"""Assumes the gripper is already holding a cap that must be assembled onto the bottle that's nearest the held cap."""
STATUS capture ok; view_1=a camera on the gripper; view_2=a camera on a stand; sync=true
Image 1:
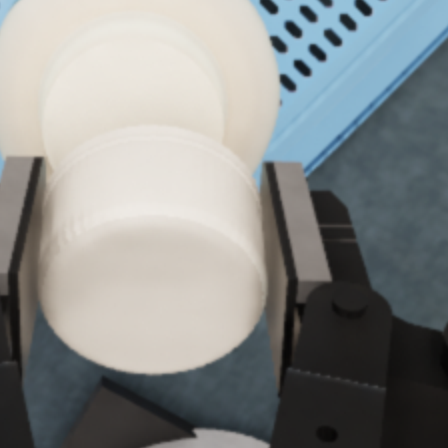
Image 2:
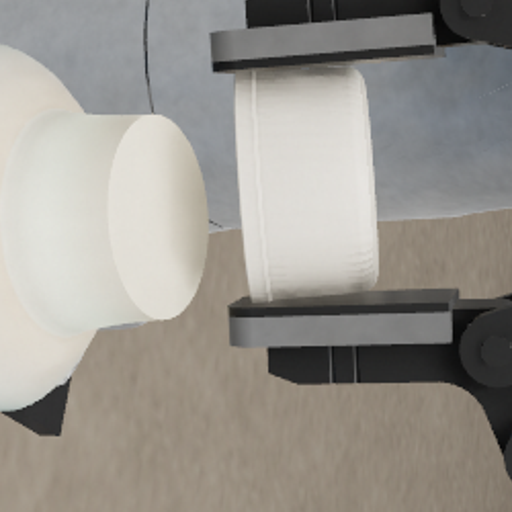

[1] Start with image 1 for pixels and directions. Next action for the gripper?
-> Swing the cap's back end 23.6° closer to the camera, pivoting on its leading end. Shift the cap 2.9 mm left and 13.3 mm closer to the camera. Then push it straight on.

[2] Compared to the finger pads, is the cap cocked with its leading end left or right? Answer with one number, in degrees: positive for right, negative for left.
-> -0.7
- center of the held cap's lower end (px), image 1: x=151, y=212
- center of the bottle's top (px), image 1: x=132, y=128
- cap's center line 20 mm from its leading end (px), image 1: x=152, y=294
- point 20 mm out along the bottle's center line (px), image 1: x=133, y=157
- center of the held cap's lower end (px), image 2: x=244, y=187
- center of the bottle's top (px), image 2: x=160, y=216
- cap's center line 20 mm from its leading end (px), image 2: x=360, y=178
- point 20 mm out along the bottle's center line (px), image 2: x=267, y=210
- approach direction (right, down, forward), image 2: [-0.88, 0.05, 0.47]
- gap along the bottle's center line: 9.5 mm
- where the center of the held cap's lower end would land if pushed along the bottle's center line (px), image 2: x=195, y=190
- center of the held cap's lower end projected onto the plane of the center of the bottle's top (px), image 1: x=150, y=195

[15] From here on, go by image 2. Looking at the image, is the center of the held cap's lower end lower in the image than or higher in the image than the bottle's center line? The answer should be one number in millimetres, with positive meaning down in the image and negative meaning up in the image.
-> -4.1
